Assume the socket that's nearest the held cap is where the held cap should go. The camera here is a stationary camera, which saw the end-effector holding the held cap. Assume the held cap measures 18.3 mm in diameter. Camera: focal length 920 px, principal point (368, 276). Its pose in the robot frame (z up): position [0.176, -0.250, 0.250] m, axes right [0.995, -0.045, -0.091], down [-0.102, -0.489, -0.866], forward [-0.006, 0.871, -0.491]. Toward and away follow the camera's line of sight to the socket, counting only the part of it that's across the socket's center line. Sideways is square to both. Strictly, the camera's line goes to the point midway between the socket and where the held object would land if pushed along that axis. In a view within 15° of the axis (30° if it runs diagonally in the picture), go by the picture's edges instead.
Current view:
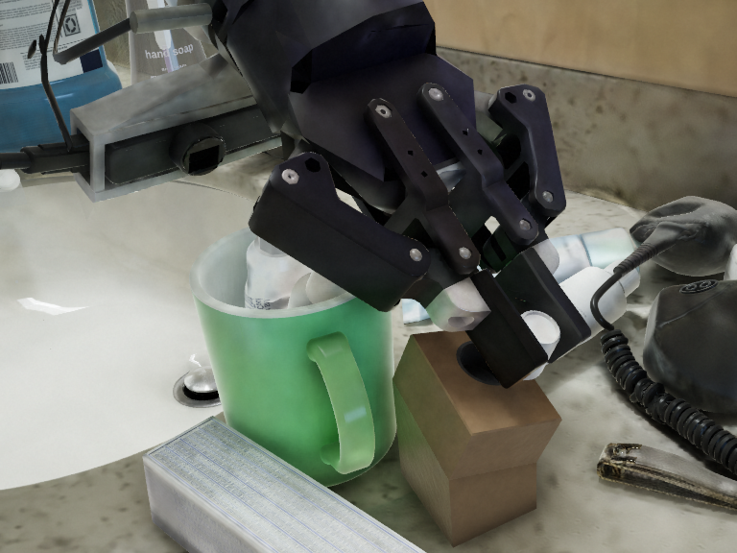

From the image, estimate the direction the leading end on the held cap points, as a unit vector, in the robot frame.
[-0.33, 0.33, -0.89]

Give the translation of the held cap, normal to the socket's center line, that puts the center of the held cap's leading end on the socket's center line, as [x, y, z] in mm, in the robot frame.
[-9.1, 1.9, 3.7]

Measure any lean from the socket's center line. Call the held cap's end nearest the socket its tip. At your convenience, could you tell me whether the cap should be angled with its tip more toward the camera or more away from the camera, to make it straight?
Toward

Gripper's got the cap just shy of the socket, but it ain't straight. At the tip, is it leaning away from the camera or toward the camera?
Away

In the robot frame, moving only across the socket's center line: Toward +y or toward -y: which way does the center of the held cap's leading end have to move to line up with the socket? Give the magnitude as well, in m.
+y, 0.0019 m

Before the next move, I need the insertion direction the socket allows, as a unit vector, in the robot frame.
[-0.34, 0.17, -0.92]

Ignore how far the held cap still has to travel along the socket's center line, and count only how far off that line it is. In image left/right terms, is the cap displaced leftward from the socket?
No

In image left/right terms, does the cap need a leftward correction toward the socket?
Yes
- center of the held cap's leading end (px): (518, 360)
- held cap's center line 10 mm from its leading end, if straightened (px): (528, 340)
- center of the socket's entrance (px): (486, 362)
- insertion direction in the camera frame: [-0.27, 0.75, 0.61]
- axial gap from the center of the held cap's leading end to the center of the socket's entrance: 0.0059 m
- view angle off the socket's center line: 51°
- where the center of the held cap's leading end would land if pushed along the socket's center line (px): (512, 371)

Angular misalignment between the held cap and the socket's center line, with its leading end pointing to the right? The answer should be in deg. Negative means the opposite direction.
-3

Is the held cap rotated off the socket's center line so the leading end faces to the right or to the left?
left
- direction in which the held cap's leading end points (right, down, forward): [-0.26, 0.64, 0.72]
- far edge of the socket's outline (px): (494, 346)
